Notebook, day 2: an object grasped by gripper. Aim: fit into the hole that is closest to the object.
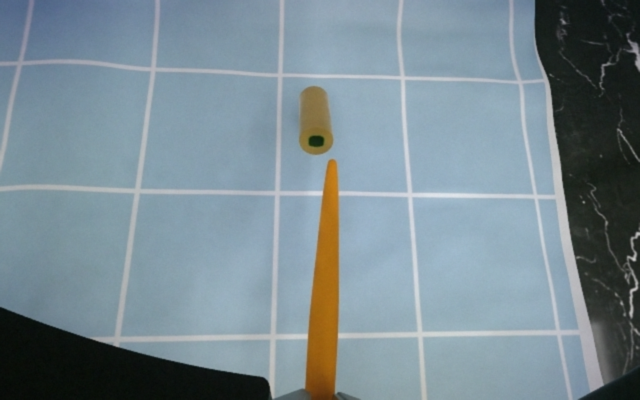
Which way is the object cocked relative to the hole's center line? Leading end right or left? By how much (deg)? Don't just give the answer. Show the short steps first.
Leading end at [332, 160]
50 mm back along its center line: [327, 252]
If it were straight, that would be at [341, 247]
The difference has a component of 14.9 px left
At about 2.71 px/mm, that's 14.9 / 2.71 = 5.5 mm
Its rear end leans asin(5.5 / 50) = 6° that way, so its leading end points right
=> 6° right

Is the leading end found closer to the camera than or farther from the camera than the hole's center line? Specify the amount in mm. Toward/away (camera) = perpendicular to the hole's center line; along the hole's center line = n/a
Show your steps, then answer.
Leading end at [332, 160], hole at [316, 141]
Gap along the axis ≈ 6.6 mm
Pushed straight in, it lands at [331, 151]
Its miss has a component of 11.3 px farther from the camera
Scale that way ≈ 1.69 px/mm
Offset = 11.3 / 1.69 = 6.7 mm
=> 6.7 mm farther

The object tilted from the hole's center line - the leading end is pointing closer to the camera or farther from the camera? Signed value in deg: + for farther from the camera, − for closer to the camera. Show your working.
If it were straight, the object would be seen about 40° from end-on
It's seen about 43° from end-on
Its rear end leans 43 - 40 = 3° farther from the camera, so its leading end points closer to the camera
=> -3

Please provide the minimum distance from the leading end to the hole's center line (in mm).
9.5
